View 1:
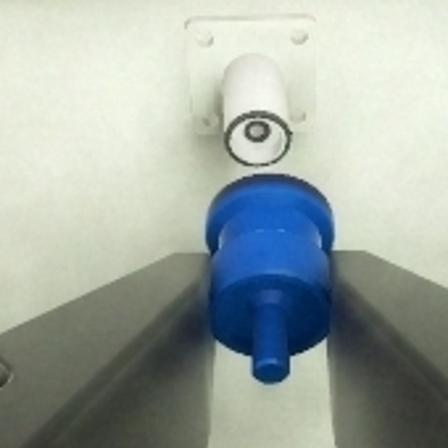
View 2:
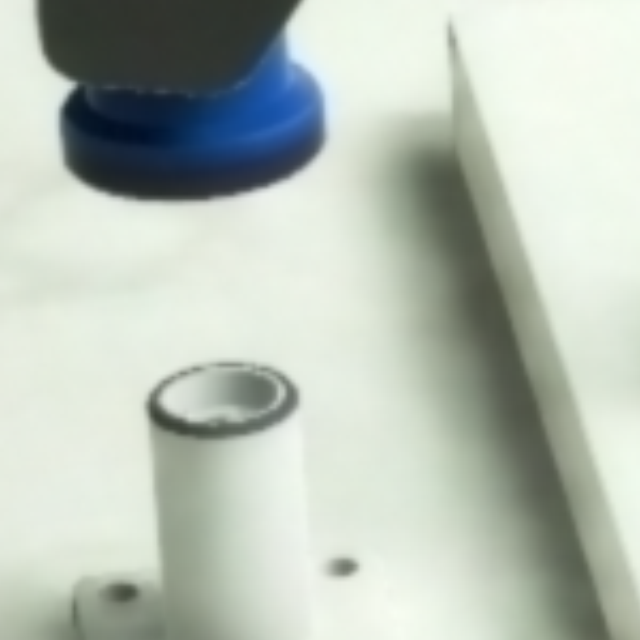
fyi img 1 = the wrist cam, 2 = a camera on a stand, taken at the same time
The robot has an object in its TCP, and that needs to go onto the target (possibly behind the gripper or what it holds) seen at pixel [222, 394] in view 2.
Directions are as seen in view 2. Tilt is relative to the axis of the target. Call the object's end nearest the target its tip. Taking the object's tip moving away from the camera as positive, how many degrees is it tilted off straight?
-3.1°

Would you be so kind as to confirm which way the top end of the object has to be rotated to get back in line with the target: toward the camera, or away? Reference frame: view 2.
Toward

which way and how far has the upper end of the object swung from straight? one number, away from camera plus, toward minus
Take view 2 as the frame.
+3.1°

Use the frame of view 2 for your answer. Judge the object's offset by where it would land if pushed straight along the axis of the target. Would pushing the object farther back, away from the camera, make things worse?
No

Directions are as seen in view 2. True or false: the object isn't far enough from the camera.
True

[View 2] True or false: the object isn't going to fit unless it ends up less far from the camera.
False
